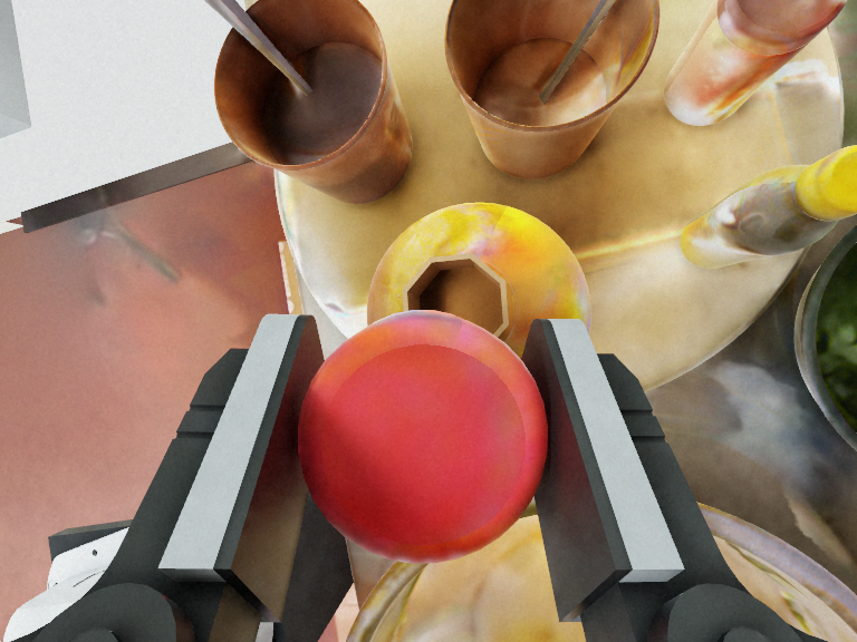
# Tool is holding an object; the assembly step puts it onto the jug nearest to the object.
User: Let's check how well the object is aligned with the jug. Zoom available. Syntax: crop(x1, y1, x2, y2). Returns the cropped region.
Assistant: crop(260, 160, 680, 580)
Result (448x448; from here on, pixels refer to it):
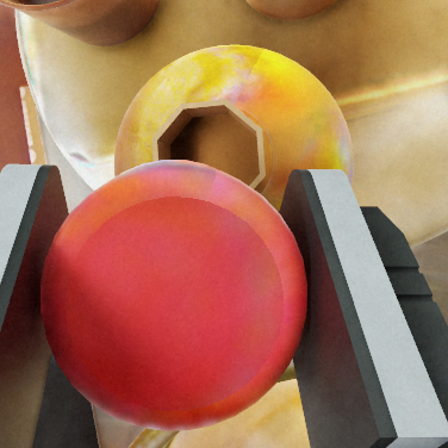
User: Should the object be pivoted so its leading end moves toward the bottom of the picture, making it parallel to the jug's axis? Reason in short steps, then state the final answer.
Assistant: Leading end at (173, 260)
20 mm back along its center line: (175, 300)
If it were straight, that would be at (142, 288)
The difference has a component of 10.8 px toward the bottom of the picture
At about 7.63 px/mm, that's 10.8 / 7.63 = 1.4 mm
Its rear end leans asin(1.4 / 20) = 4° that way, so its leading end points toward the top of the picture
Answer: Yes
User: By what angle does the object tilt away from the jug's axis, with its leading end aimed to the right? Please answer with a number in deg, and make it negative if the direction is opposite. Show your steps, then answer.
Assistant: Leading end at (173, 260)
20 mm back along its center line: (175, 300)
If it were straight, that would be at (142, 288)
The difference has a component of 32.0 px to the right
At about 7.41 px/mm, that's 32.0 / 7.41 = 4.3 mm
Its rear end leans asin(4.3 / 20) = 12° that way, so its leading end points to the left
Answer: -12
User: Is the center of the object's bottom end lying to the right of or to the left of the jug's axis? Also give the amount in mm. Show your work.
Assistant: Leading end at (173, 260), jug at (207, 157)
Gap along the axis ≈ 35.0 mm
Pushed straight on, it lands at (201, 235)
Its miss has a component of 6.0 px to the left
Scale that way ≈ 3.93 px/mm
Offset = 6.0 / 3.93 = 1.5 mm
Answer: Left, 1.5 mm
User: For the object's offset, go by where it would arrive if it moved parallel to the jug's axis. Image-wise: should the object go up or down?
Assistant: Up
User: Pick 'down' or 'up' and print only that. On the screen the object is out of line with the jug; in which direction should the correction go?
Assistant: up
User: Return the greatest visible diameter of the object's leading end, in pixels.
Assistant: 204 px
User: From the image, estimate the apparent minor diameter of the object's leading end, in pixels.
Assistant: 199 px
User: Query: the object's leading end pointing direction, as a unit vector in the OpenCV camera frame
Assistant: [-0.03, -0.06, 1.00]
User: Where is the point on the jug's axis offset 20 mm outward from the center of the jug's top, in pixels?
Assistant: (195, 152)
